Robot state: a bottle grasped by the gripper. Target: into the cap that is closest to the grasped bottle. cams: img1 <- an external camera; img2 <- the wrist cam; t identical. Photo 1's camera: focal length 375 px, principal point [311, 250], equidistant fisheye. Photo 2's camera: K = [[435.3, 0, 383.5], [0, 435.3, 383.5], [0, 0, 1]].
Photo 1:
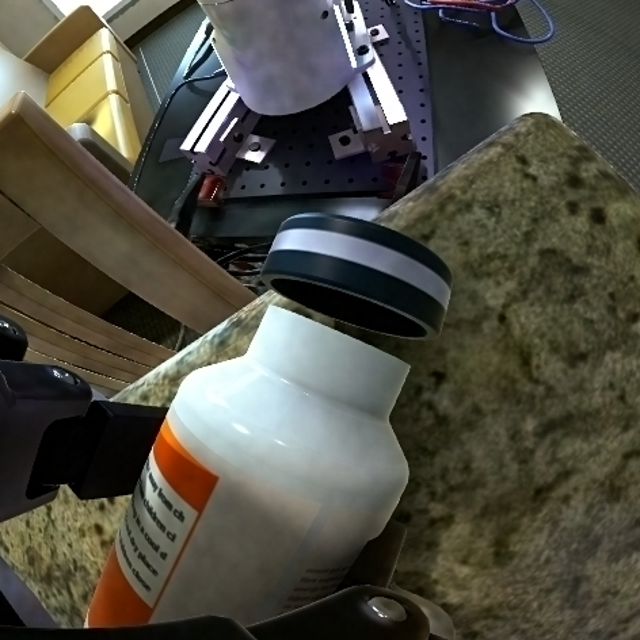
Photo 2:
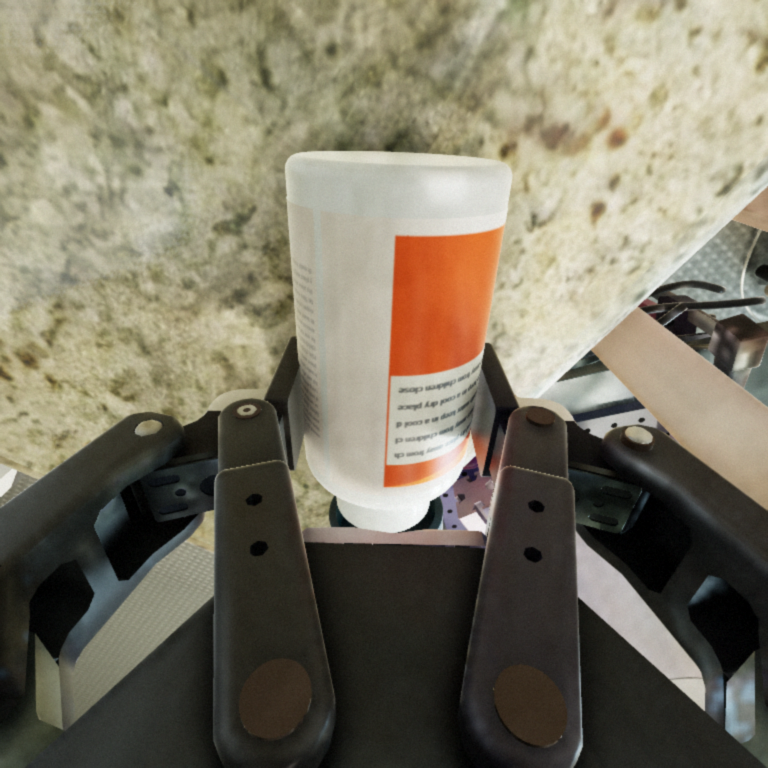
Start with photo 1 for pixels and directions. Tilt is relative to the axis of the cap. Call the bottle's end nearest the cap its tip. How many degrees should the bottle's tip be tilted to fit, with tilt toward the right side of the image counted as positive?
-5°
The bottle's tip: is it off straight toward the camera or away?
Toward, by 2°.
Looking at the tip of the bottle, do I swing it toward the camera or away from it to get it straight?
Away
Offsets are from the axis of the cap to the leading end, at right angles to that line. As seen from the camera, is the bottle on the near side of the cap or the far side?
near
